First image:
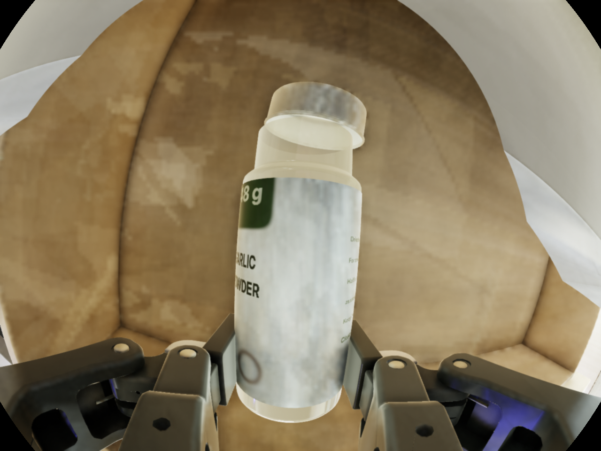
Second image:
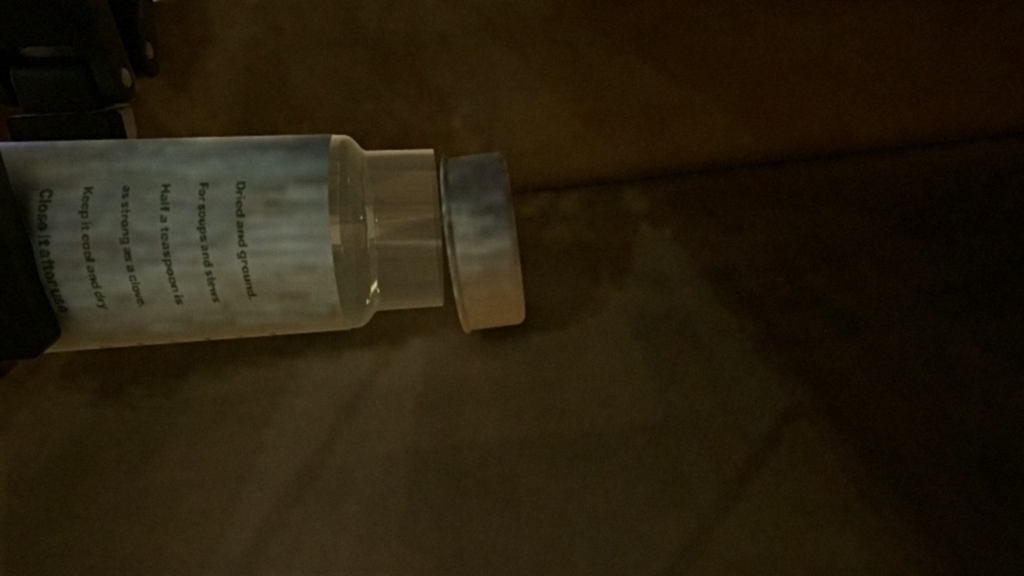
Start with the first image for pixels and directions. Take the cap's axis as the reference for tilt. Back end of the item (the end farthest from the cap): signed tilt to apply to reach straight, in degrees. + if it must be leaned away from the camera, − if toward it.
6.4°

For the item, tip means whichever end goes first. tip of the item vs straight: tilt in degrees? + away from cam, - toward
+6.4°

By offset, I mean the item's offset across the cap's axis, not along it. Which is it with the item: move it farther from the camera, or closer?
Move it farther from the camera, 3.7 mm.

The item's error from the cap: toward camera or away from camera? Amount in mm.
Toward camera, 3.7 mm.

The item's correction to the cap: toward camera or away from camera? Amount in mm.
Away from camera, 3.7 mm.

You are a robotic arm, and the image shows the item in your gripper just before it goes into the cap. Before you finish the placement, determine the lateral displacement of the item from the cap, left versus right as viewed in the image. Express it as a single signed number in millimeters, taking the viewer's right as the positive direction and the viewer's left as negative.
-2.8 mm

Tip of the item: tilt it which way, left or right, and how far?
6.8° to the right

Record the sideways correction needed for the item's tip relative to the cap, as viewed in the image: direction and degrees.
Right, 6.8°

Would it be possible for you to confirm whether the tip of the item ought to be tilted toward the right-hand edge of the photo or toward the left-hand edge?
It ought to be tilted toward the right-hand edge.
